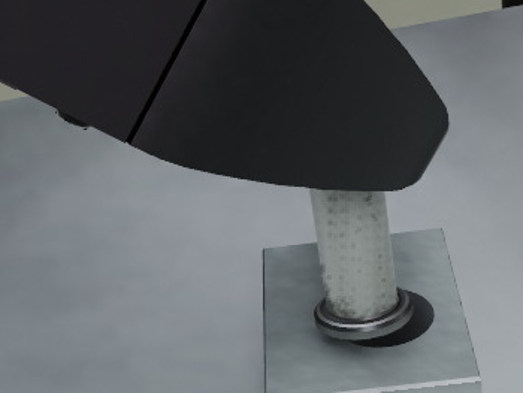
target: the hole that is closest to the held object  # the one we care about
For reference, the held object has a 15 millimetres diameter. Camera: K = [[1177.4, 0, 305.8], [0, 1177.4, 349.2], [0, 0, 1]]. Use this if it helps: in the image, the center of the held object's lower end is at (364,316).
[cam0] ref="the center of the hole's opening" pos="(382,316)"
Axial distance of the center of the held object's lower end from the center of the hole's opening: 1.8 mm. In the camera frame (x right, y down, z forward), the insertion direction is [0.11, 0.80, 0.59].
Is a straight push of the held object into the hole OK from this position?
Not yet. Swing the held object's rear end 6 deg closer to the camera, pivoting on its lower end. Shift the held object 2.8 mm right and 2.0 mm farther from the camera. Then slide it straight in.
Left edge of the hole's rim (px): (331,321)
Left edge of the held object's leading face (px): (315,322)
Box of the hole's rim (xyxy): [331, 288, 434, 347]
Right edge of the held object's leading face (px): (413,310)
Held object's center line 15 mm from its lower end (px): (351,227)
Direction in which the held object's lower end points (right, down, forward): [0.14, 0.86, 0.50]
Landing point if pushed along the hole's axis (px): (365,326)
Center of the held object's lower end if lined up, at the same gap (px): (381,307)
